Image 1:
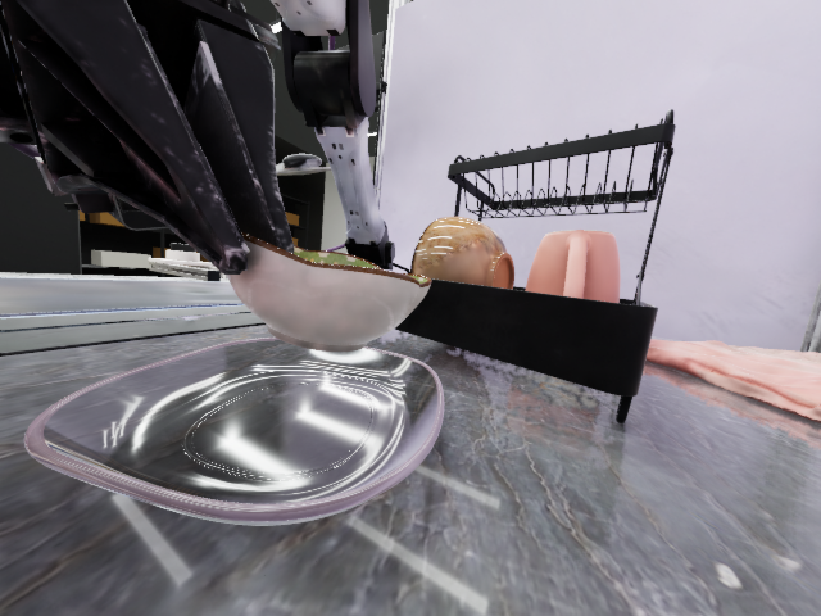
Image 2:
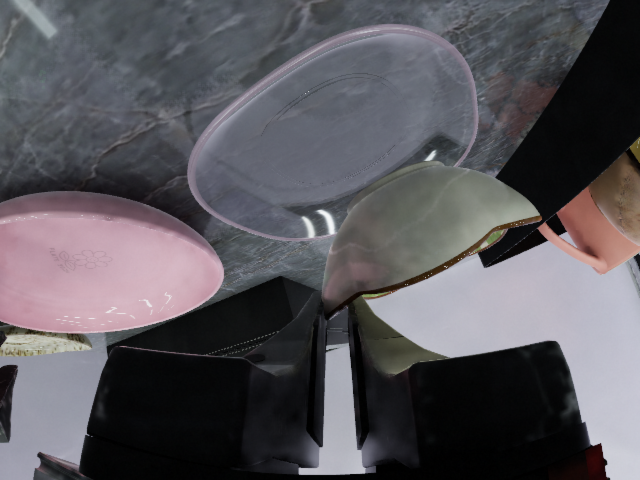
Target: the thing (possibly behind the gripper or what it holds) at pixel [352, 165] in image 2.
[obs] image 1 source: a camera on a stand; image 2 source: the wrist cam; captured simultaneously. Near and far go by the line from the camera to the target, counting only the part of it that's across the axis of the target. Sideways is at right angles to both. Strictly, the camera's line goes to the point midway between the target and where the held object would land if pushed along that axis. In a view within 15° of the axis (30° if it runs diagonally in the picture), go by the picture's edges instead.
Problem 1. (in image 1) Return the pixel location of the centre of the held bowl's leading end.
(320, 333)
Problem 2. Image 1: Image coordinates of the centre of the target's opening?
(296, 380)
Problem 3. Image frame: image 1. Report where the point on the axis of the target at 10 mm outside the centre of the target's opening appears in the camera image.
(297, 360)
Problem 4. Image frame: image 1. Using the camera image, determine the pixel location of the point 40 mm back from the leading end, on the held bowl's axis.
(337, 258)
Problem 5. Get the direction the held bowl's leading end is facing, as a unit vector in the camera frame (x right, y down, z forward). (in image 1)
[-0.26, 0.95, 0.15]
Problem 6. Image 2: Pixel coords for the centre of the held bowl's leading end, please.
(396, 189)
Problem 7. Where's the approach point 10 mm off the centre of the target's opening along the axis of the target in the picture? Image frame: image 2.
(359, 182)
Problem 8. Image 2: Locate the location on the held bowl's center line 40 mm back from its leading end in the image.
(434, 268)
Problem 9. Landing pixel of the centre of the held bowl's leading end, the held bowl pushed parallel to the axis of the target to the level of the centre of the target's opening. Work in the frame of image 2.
(379, 155)
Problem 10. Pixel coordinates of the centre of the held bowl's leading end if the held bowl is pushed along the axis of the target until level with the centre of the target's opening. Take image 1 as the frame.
(317, 371)
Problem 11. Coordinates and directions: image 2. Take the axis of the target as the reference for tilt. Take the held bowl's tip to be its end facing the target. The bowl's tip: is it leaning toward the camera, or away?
toward
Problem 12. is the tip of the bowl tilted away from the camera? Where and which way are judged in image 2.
no
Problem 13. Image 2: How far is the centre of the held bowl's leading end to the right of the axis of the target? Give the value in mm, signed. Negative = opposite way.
+14.1
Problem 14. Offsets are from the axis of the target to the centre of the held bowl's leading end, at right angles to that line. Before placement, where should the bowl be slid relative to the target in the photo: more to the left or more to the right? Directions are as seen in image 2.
It should be slid more to the left.
